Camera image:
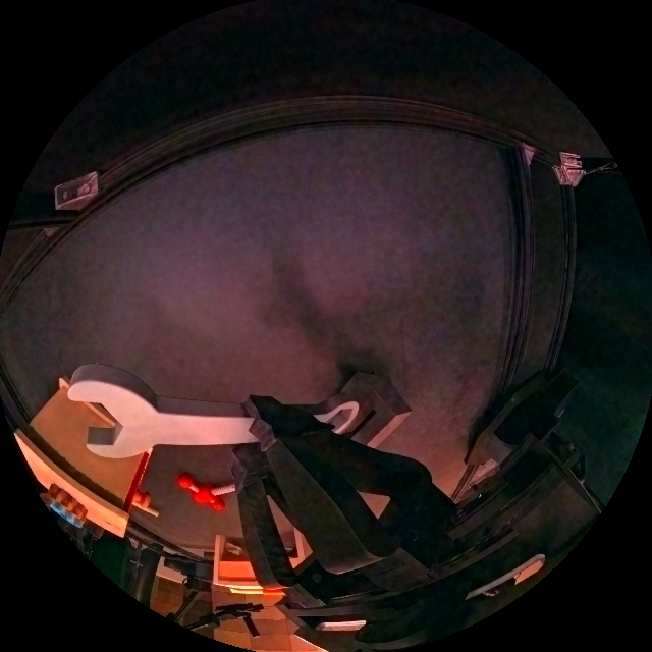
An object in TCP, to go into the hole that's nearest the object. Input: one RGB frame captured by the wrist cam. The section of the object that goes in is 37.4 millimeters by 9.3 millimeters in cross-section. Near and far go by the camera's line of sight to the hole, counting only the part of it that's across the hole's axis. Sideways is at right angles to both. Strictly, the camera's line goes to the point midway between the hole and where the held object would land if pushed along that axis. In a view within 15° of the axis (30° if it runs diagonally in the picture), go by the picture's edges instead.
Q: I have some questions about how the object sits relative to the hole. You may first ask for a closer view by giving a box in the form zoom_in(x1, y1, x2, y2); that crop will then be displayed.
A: zoom_in(150, 240, 420, 510)
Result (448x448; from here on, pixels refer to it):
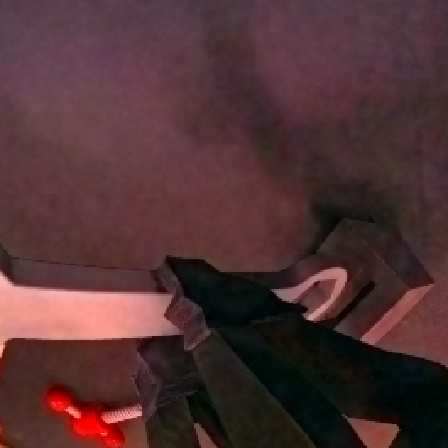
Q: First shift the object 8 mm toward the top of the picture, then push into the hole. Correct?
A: Not yet. That move goes the wrong way. Swing the object's back end 3° toward the viewer, pivoting on its leading end. Turn it 4° clockwise, as seen from its back end. Move the object 8 mm toward the bottom of the picture. Then push it straight in.
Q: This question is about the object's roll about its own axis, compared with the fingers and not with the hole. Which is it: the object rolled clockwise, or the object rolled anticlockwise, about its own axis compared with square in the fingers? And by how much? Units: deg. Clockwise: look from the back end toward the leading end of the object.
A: 3° anticlockwise
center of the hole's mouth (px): (341, 305)
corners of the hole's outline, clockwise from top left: (361, 267), (376, 284), (322, 339), (309, 323)
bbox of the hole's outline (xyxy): [309, 267, 376, 339]
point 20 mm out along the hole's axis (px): (317, 310)
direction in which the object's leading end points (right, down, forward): [0.64, 0.23, 0.73]
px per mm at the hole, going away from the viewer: 1.9
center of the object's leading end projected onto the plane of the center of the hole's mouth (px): (339, 289)
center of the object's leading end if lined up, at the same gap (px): (333, 307)
